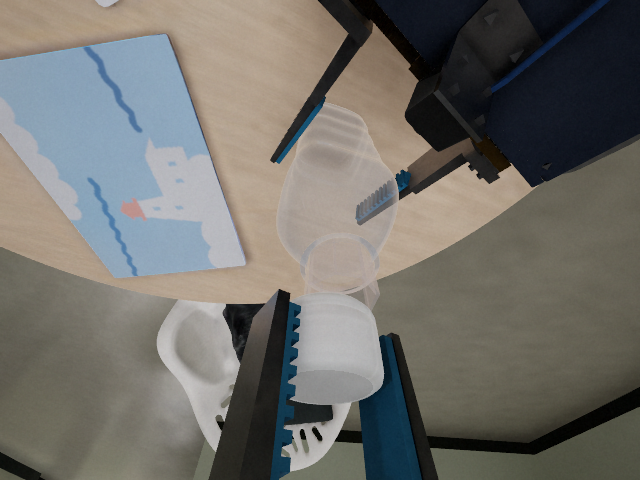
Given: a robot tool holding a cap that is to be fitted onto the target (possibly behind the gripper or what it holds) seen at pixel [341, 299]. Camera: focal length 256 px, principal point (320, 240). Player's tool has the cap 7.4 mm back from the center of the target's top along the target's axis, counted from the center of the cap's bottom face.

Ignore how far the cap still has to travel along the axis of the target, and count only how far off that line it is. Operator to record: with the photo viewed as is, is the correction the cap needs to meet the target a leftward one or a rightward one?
Rightward
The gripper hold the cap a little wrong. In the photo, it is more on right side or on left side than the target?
Left side
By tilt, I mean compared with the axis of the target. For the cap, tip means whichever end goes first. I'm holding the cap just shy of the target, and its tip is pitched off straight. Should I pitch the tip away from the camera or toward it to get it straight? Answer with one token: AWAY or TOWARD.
AWAY
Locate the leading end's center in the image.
(324, 317)
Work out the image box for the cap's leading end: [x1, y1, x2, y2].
[277, 289, 372, 340]
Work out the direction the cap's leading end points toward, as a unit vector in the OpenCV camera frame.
[0.01, -0.67, 0.74]
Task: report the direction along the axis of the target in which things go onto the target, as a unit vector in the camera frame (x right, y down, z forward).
[0.01, -0.60, 0.80]
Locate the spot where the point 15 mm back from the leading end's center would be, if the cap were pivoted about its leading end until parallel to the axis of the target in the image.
(325, 361)
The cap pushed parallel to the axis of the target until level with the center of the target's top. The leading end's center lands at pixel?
(324, 300)
